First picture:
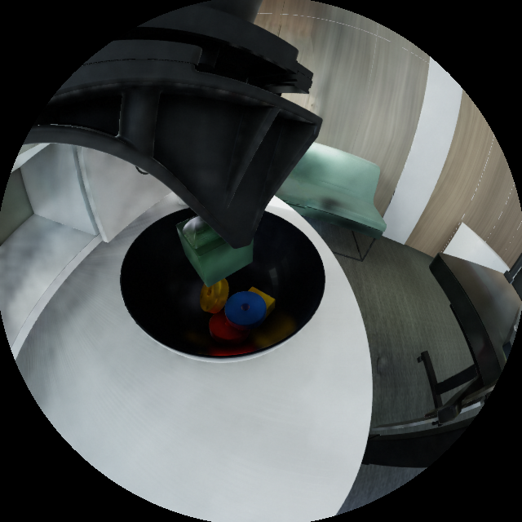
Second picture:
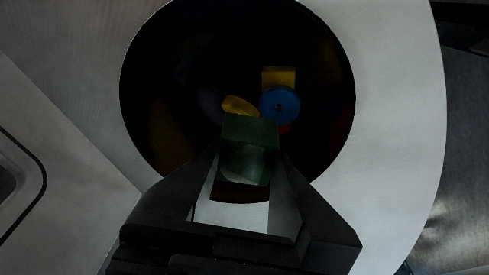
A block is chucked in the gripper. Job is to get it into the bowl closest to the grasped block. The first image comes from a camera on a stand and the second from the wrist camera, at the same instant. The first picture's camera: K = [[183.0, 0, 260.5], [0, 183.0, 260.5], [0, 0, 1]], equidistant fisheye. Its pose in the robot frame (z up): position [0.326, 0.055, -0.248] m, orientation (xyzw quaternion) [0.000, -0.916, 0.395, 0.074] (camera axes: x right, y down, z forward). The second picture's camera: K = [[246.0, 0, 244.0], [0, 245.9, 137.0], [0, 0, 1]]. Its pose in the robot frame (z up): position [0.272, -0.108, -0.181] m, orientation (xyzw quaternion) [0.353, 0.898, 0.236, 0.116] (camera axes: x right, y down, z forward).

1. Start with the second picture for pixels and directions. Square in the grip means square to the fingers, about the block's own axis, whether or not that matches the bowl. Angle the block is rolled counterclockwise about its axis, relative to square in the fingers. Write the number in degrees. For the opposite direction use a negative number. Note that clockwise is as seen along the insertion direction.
1

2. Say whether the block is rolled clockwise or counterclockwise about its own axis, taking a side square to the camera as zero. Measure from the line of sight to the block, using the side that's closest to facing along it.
clockwise

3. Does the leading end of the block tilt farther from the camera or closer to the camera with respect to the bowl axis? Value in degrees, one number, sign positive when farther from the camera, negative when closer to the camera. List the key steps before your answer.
If it were straight, the block would be seen about 30° from end-on
It's seen about 38° from end-on
Its back end leans 38 - 30 = 8° farther from the camera, so its leading end points closer to the camera
Answer: -8

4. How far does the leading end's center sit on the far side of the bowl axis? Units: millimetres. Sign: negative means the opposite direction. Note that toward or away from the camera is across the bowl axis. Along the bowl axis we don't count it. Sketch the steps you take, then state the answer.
The second picture: leading end at (247, 136), bowl at (235, 120)
The first picture: leading end at (217, 258), bowl at (222, 250)
Let g be the gap along the axis, d the offset away from the second picture's camera, and s the offset to the right in the second picture
s ≈ 9.6 mm
In the second picture it looks 10.6 mm out along the axis: 0.45 g + 0.89 d - 0.05 s = 10.6
In the first picture it looks -6.1 mm out along the axis: 0.76 g - 0.37 d - 0.53 s = -6.1
Solving: g = 3.8 mm, d = 10.5 mm
Answer: 10.5
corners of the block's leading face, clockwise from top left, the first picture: (185, 255), (226, 235), (253, 261), (207, 288)
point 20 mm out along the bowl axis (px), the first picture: (222, 229)
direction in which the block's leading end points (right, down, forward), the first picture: [-0.05, 0.66, 0.75]
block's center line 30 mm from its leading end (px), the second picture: (245, 164)
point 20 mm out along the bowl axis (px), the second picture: (233, 133)
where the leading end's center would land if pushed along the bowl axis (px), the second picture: (247, 134)
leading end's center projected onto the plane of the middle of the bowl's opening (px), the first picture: (217, 262)
